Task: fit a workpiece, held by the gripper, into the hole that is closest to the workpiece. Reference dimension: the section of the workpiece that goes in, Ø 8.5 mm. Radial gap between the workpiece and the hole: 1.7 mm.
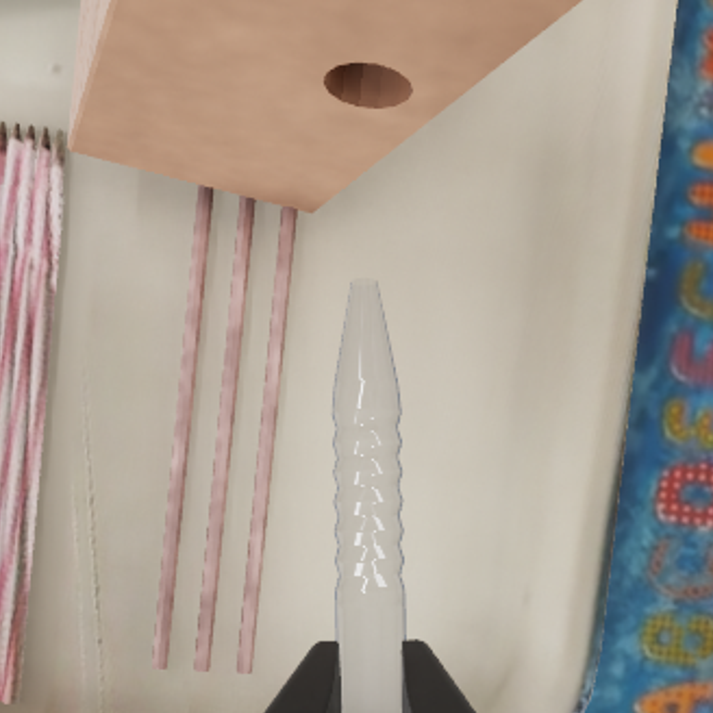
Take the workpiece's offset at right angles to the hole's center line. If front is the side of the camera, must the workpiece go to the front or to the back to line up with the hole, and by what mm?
To the front, 3.9 mm.
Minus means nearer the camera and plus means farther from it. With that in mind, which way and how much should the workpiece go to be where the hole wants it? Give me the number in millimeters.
-3.9 mm
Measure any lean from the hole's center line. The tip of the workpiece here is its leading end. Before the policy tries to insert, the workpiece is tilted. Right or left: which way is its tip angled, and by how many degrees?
Left, 6.7 degrees
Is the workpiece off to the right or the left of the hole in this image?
The right
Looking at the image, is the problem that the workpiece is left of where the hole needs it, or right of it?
It's right of it.
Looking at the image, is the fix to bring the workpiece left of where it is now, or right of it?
The fix is to bring it left.
